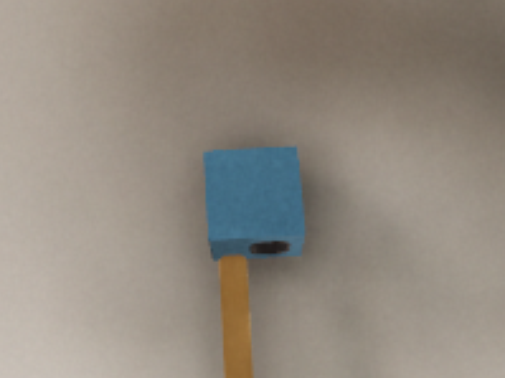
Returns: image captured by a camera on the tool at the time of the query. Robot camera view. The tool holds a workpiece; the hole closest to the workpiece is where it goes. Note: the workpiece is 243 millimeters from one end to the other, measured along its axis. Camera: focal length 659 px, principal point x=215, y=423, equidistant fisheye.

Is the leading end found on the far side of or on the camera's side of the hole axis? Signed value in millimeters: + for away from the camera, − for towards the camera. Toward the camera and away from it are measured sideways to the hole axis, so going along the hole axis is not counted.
-4
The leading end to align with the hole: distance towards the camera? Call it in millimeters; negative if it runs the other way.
-4
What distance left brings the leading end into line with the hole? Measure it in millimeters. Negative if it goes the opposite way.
-9
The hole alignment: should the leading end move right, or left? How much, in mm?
Right, 9 mm
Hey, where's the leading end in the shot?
x=232, y=257
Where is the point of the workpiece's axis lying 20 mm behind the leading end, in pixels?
x=236, y=337
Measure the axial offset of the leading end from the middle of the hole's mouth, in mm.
3 mm
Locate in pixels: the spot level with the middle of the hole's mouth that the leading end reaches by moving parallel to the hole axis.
x=232, y=245
